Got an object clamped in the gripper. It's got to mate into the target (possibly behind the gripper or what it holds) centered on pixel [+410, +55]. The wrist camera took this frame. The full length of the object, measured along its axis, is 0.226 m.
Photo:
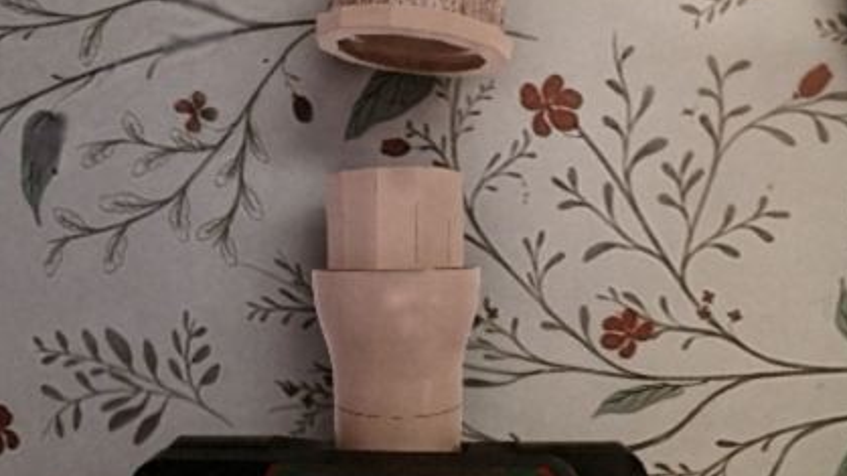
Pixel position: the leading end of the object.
(393, 176)
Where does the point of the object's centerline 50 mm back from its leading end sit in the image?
(396, 359)
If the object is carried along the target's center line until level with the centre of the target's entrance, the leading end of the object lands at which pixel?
(411, 54)
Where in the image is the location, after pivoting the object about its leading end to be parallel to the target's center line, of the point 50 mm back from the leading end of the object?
(368, 352)
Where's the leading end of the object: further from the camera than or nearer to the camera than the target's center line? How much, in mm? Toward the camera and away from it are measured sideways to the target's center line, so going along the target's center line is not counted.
Hard to tell from this view: somewhere between 4 mm nearer and 6 mm further. I'd look again from closer, or from another side.
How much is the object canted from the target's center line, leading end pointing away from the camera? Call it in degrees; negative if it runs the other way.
7
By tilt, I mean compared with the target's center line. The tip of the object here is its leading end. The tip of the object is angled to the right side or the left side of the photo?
It is angled to the left side.
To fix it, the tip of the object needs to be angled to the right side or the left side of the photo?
It needs to be angled to the right side.
